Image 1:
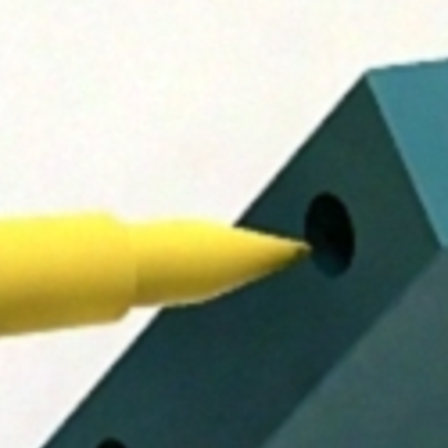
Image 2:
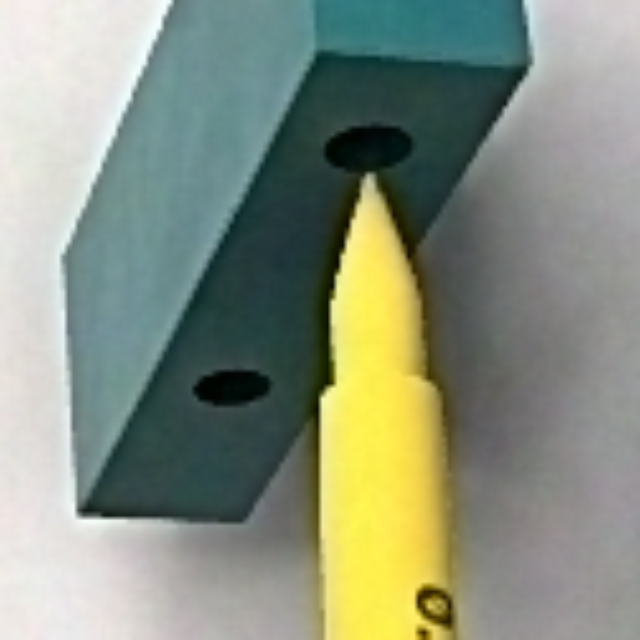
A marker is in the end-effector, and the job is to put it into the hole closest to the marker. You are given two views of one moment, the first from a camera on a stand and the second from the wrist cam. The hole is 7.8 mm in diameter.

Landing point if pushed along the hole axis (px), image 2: (368, 158)
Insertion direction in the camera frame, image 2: [-0.06, -0.89, 0.46]
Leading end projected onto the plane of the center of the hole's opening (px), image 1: (323, 248)
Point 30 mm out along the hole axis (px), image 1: (56, 275)
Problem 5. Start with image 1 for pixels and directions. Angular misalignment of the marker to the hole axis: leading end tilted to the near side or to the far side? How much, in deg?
Near side, 1 degree
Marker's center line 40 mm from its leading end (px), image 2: (390, 599)
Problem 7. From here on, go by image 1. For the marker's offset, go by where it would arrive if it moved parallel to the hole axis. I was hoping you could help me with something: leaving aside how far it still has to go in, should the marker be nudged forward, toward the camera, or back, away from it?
forward
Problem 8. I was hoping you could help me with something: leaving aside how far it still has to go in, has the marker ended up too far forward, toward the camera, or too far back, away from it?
back
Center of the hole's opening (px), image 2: (368, 148)
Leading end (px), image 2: (370, 173)
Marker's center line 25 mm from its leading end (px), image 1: (78, 270)
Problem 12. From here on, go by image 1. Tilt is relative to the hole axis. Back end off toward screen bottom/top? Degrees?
Toward screen top, 3°
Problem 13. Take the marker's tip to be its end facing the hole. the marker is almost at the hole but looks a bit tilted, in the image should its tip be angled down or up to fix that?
its tip should be angled up.
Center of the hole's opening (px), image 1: (329, 235)
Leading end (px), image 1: (310, 250)
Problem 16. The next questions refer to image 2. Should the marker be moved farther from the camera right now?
No
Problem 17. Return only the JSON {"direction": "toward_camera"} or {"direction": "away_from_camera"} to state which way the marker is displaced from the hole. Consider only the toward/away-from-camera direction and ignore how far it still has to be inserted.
{"direction": "away_from_camera"}
